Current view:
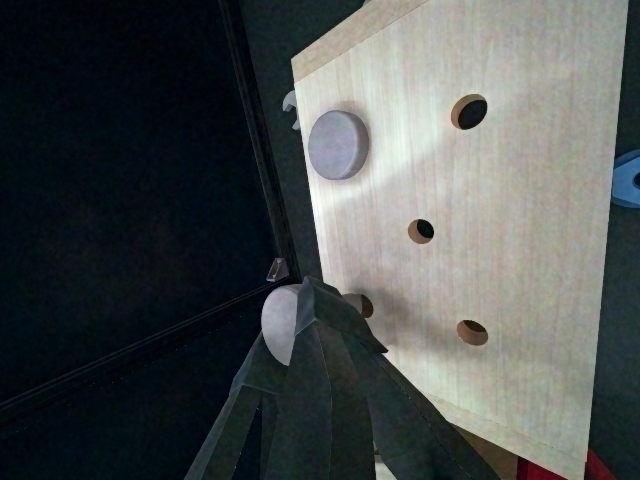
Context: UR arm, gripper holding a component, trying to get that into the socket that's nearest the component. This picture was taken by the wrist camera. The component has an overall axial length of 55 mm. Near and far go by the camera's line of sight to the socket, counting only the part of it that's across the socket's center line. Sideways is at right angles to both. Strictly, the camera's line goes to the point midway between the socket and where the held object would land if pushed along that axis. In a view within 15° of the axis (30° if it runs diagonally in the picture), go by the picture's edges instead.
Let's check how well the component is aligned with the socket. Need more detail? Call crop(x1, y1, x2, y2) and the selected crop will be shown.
crop(320, 260, 420, 360)
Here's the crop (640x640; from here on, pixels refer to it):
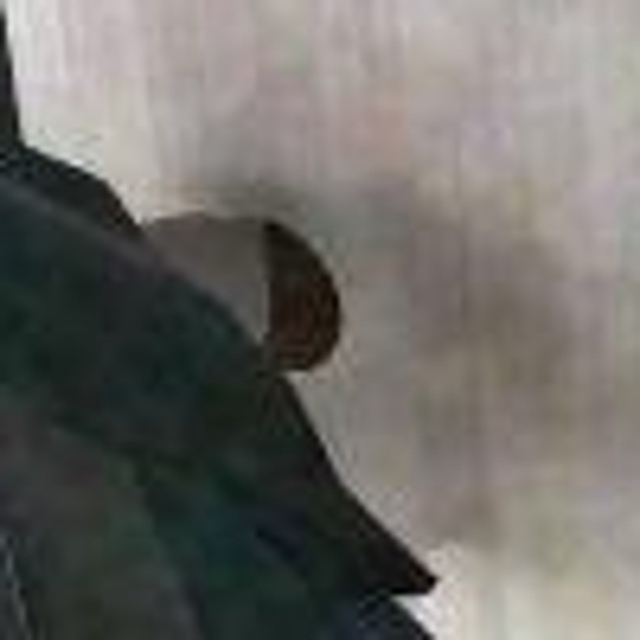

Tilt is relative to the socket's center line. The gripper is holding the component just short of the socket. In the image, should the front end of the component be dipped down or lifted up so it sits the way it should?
up

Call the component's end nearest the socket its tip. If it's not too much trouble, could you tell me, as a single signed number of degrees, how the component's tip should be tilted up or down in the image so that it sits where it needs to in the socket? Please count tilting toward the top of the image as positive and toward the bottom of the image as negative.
+11°

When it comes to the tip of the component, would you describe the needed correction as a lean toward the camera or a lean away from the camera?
Toward

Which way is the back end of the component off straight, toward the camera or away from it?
Toward the camera, by 13°.

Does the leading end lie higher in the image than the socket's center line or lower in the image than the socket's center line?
higher

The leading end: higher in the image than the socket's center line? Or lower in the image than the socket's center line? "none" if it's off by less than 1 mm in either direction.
higher

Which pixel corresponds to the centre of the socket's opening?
(268, 293)

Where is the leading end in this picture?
(205, 289)

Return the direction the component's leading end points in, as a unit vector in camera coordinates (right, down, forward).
[0.64, 0.05, 0.77]

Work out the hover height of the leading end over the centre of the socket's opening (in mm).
6.6 mm

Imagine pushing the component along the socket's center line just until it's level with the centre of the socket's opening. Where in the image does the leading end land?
(243, 259)

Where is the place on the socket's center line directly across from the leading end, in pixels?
(231, 324)
